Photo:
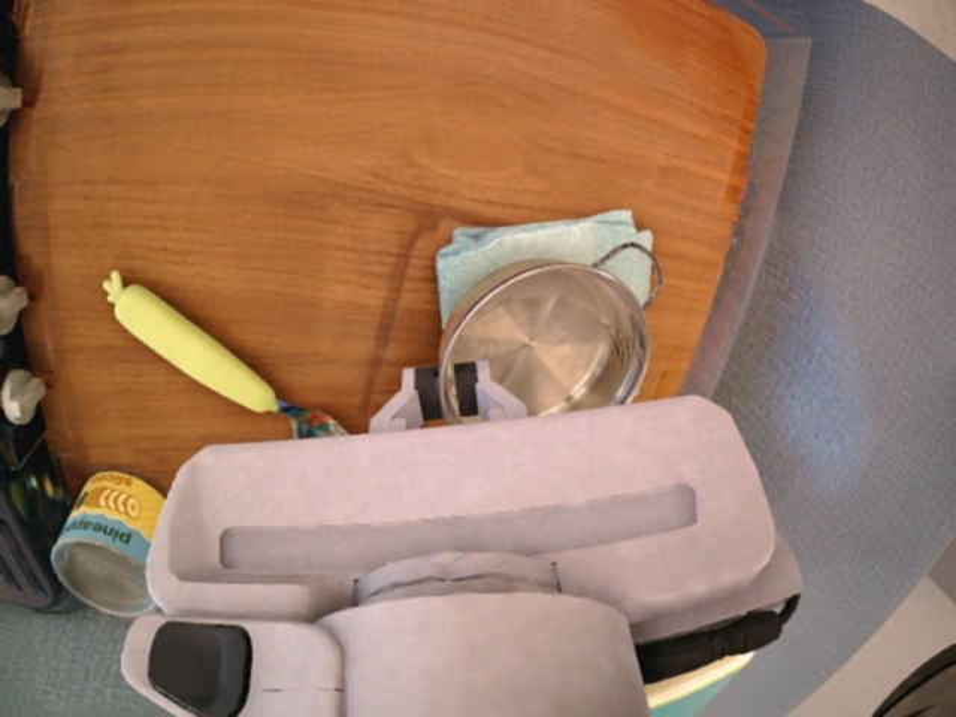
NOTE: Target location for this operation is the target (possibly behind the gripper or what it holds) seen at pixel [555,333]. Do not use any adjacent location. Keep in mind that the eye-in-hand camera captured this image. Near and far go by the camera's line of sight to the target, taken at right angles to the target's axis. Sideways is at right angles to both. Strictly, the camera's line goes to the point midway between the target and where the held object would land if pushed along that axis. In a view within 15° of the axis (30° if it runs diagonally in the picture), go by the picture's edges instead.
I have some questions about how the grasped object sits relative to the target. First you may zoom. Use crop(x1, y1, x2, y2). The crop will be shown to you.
crop(350, 190, 780, 620)
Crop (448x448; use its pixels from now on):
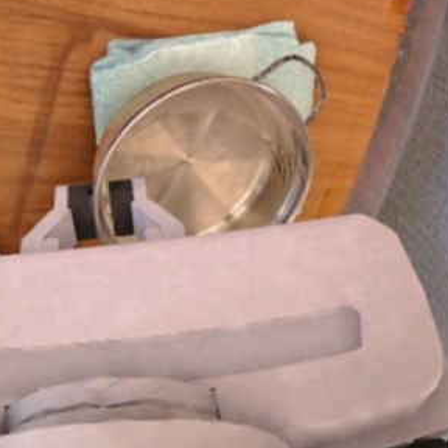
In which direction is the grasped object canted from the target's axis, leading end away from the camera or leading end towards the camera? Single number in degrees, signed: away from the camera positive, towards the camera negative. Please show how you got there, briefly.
If it were straight, the grasped object would be seen about 33° from end-on
It's seen about 33° from end-on
Its tail end leans 33 - 33 = 0°
Answer: 0
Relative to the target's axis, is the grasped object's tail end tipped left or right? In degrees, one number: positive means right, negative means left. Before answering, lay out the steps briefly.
Leading end at (186, 161)
30 mm back along its center line: (211, 192)
If it were straight, that would be at (211, 191)
The difference has a component of 1.4 px left
At about 2.41 px/mm, that's 1.4 / 2.41 = 0.6 mm
Its tail end leans asin(0.6 / 30) = 1° that way, so its leading end points right
Answer: -1
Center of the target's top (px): (214, 150)
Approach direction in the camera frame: [-0.26, -0.44, 0.86]
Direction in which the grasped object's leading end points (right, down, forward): [-0.25, -0.46, 0.85]
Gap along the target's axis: 5.4 mm
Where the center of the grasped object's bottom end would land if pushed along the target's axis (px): (182, 156)
